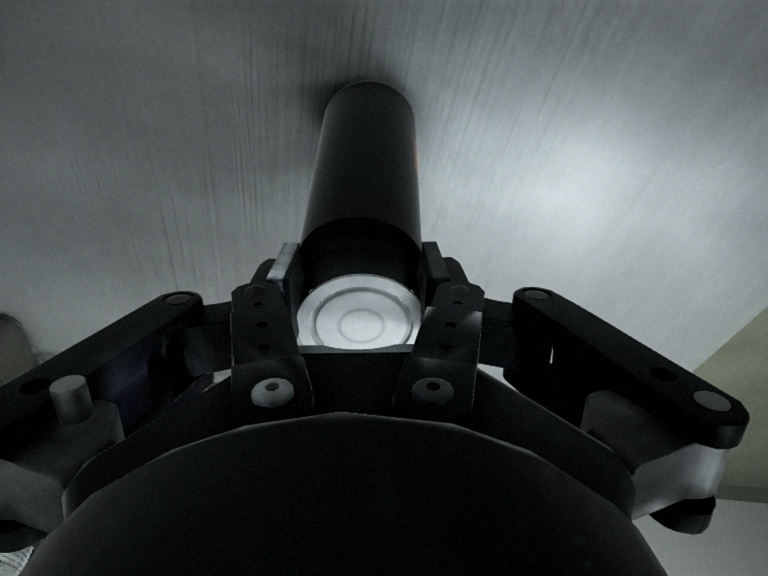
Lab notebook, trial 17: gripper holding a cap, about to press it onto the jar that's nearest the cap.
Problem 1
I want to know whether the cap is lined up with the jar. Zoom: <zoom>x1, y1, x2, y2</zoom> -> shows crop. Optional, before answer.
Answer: <zoom>250, 140, 500, 390</zoom>
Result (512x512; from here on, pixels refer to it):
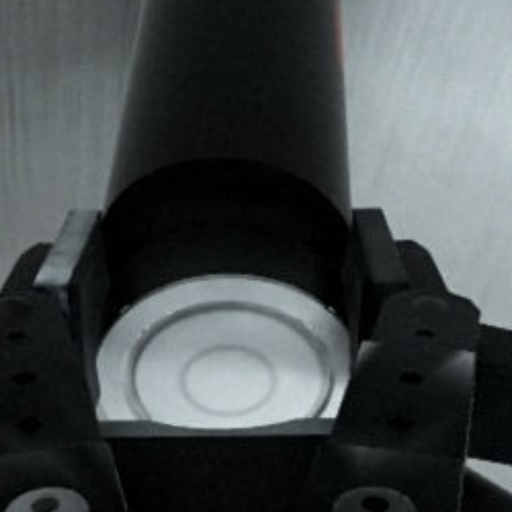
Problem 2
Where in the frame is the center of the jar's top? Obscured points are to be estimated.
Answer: x=225, y=258
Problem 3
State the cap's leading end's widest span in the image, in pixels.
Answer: 251 px
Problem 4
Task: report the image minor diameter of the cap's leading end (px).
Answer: 191 px
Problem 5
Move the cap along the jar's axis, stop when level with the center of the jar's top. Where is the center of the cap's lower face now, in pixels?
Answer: x=229, y=302
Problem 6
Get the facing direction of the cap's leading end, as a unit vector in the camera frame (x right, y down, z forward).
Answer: [-0.04, -0.64, 0.77]
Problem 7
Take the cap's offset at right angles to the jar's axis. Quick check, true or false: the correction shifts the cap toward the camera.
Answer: True
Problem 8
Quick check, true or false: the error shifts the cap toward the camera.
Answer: False
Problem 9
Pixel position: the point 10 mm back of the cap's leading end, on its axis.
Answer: x=228, y=369
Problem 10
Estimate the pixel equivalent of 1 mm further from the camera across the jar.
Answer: 4.5
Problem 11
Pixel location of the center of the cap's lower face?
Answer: x=227, y=327
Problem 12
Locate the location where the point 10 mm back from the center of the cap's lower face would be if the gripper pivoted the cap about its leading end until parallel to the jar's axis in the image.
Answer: x=224, y=375
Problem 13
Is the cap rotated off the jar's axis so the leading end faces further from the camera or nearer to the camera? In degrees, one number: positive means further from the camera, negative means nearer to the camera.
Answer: +8
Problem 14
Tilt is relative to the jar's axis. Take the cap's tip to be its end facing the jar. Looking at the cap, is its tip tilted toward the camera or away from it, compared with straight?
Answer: away
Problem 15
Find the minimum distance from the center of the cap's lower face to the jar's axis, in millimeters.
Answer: 10.3 mm
